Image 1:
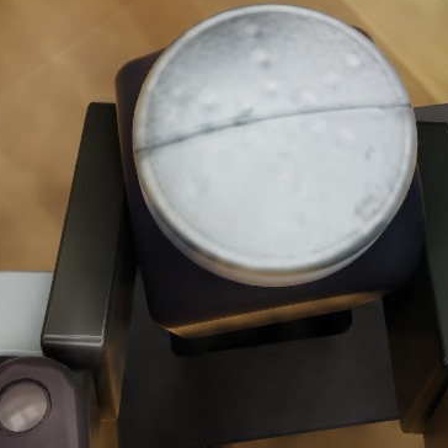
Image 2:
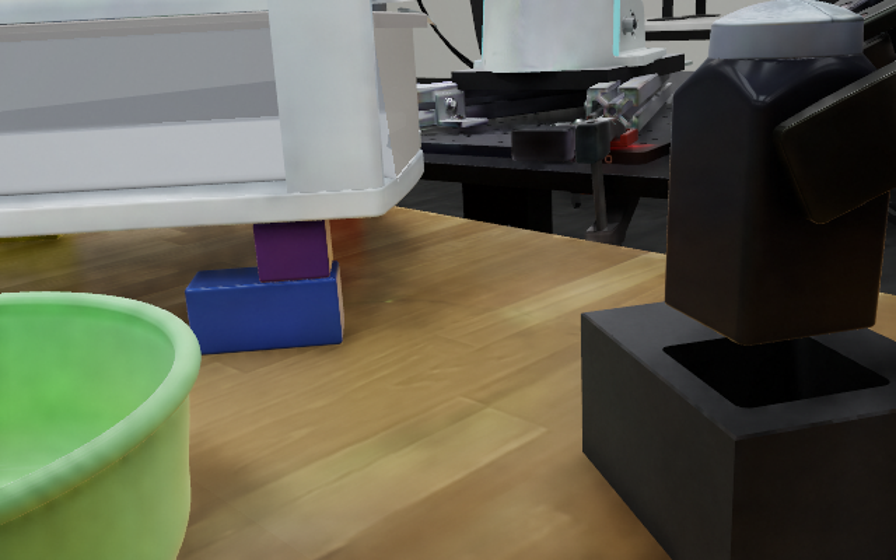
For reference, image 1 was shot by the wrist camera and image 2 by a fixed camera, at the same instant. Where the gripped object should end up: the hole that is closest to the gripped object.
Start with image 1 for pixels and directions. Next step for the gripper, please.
Turn the gripped object 3 degrees clockwise, as seen from its rear end. Shift the gripped object 1.6 mm down in the image. Then push it straight in.
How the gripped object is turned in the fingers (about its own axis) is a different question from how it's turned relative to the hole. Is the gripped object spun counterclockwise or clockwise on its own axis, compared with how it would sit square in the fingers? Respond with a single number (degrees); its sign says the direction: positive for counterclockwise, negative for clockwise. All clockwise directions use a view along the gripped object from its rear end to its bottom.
13
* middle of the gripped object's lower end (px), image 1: (251, 232)
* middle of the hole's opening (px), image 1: (246, 251)
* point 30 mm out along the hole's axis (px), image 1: (252, 223)
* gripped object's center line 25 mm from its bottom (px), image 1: (260, 207)
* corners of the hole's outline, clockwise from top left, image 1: (144, 175), (322, 152), (355, 331), (164, 358)
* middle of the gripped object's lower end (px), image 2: (764, 314)
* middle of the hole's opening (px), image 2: (769, 364)
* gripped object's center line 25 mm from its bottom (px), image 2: (770, 210)
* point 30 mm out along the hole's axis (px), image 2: (775, 243)
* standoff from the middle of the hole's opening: 12.7 mm
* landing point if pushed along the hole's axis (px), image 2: (761, 364)
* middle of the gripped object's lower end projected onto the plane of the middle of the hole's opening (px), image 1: (249, 243)
